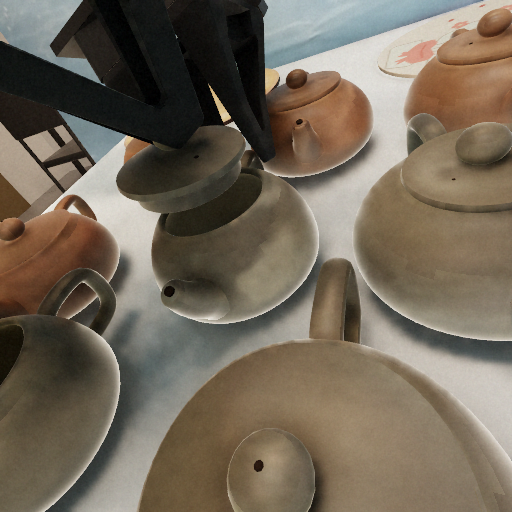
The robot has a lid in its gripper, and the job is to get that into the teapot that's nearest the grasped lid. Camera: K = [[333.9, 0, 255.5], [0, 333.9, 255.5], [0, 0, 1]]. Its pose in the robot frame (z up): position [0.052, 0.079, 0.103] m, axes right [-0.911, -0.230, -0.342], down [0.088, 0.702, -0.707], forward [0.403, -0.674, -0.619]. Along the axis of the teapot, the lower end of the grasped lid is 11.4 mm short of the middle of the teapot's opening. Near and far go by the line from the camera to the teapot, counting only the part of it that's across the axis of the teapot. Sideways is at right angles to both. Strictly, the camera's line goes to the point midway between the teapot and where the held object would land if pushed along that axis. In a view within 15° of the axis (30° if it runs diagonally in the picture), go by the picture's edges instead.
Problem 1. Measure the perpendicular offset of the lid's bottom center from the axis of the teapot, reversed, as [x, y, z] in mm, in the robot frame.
[-4.0, -1.6, 0.0]
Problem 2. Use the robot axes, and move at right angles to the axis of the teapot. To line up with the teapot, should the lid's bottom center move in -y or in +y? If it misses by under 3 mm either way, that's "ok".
ok
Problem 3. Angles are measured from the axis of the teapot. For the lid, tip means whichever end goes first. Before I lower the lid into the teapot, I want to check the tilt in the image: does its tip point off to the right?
No
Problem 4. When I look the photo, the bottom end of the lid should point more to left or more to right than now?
right
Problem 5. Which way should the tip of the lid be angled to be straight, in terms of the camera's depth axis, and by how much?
Toward the camera, 3.6°
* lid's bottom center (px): (189, 180)
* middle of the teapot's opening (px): (211, 199)
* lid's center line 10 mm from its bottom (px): (180, 158)
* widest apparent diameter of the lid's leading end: 109 px
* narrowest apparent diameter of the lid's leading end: 49 px
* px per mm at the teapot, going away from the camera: 1.1
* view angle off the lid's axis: 64.3°
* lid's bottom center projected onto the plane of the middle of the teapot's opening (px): (202, 203)
